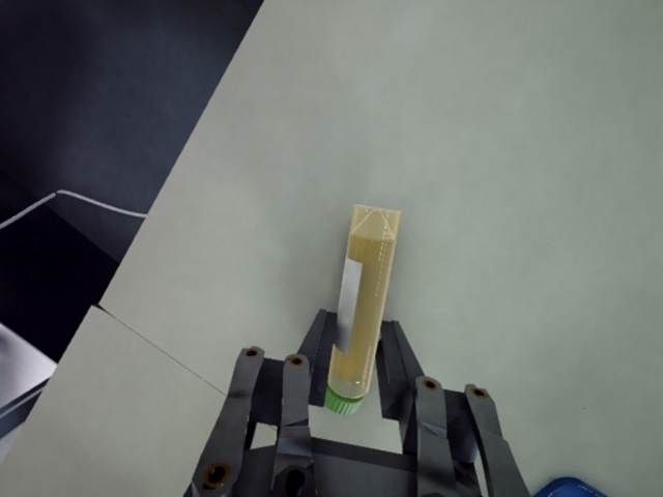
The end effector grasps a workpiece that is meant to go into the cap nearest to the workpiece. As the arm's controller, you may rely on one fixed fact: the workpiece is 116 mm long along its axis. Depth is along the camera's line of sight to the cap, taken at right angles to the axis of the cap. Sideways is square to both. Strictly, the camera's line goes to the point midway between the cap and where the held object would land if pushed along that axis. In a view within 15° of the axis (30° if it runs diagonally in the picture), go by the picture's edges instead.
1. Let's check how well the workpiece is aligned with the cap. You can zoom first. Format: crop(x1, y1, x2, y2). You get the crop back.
crop(280, 240, 510, 470)
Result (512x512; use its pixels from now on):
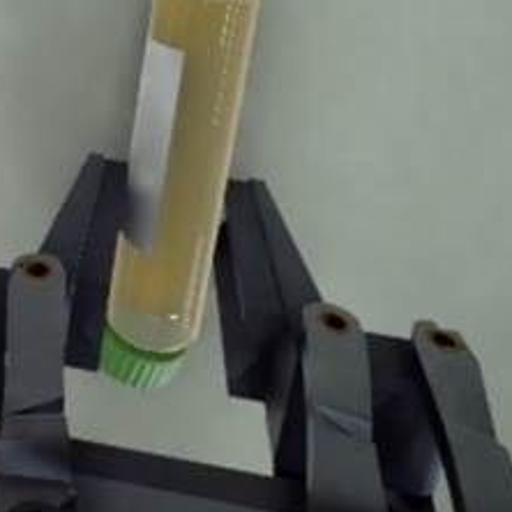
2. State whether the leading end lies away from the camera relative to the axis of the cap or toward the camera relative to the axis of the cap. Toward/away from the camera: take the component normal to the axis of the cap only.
toward
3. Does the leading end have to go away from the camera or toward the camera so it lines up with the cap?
away
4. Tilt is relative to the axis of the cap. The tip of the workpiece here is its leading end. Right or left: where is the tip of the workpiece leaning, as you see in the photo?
right
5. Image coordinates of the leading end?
(152, 318)
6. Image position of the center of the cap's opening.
(140, 316)
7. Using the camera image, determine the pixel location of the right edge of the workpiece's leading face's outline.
(197, 335)
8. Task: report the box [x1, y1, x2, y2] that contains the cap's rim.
[98, 283, 180, 354]
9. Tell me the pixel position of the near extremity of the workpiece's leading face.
(138, 349)
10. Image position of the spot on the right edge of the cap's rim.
(180, 340)
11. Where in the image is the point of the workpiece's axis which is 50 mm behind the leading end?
(178, 163)
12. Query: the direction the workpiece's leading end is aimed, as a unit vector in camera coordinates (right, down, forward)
[-0.13, 0.97, 0.21]
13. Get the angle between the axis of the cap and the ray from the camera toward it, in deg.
52 deg
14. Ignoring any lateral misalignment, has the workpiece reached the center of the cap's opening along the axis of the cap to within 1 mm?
no
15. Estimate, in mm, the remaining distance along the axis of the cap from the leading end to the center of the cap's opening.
10.2 mm
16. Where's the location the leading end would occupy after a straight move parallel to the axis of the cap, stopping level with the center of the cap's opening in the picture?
(140, 344)
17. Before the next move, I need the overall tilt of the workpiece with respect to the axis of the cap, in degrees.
14 deg
